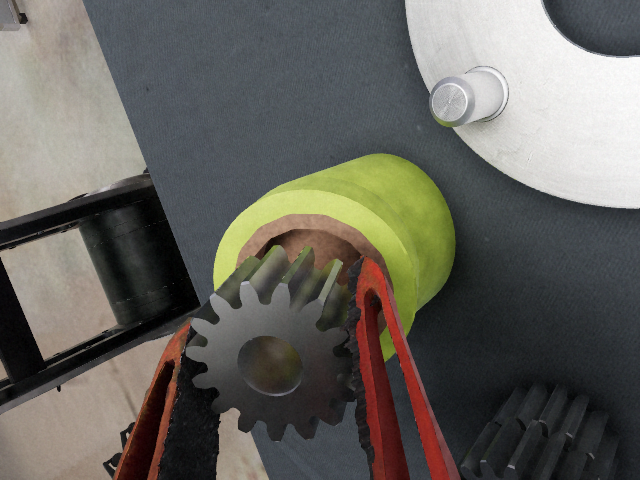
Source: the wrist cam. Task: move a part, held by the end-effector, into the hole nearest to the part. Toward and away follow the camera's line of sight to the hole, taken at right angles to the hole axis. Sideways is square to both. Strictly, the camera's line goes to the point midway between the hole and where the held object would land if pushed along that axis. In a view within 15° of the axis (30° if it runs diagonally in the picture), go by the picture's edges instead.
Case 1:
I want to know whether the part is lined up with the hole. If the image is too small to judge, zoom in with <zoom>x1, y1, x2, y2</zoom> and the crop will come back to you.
<zoom>120, 170, 410, 460</zoom>
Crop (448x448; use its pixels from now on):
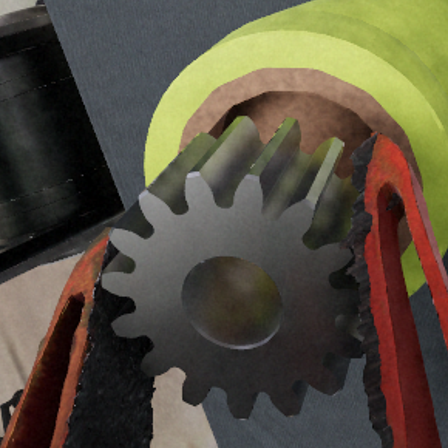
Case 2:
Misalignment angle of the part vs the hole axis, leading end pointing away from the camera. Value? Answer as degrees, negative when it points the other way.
0
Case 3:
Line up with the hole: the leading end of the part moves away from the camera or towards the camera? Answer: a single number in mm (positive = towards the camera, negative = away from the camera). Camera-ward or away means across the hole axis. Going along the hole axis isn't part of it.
-5
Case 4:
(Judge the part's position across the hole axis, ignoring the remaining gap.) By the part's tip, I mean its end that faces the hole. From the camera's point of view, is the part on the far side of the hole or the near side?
The near side
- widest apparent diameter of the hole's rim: 207 px
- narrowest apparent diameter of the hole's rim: 183 px
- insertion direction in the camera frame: [0.21, -0.32, 0.92]
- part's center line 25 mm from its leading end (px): [232, 302]
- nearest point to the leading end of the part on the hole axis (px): [262, 248]
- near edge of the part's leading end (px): [326, 130]
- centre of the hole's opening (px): [295, 188]
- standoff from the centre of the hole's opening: 26 mm
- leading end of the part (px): [273, 226]
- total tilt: 0°
